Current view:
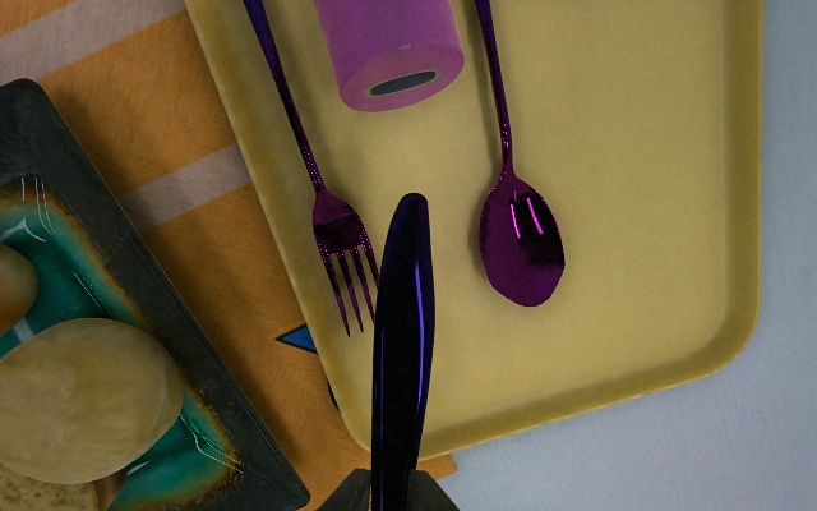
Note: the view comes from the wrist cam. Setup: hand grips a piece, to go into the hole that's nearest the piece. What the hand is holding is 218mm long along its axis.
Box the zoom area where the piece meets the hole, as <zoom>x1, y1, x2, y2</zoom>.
<zoom>250, 40, 640, 430</zoom>
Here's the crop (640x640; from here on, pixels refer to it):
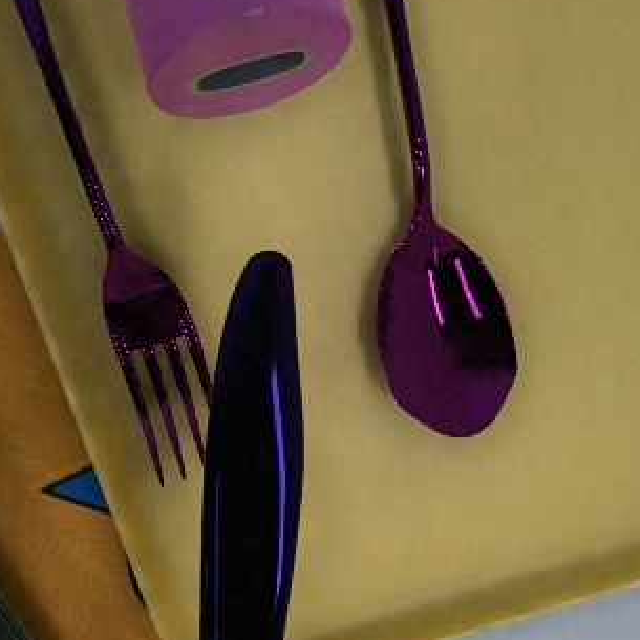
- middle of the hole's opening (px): [251, 72]
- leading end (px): [270, 250]
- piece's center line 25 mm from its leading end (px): [259, 390]
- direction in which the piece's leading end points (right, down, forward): [0.08, -1.00, -0.06]
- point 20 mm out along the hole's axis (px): [281, 183]
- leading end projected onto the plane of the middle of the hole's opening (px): [222, 76]

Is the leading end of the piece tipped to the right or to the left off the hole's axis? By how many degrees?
20 degrees right

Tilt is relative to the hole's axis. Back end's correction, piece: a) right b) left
a

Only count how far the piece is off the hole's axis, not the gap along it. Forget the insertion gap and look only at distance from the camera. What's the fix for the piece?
Move it away from the camera.

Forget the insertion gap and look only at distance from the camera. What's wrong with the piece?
Too close to the camera.
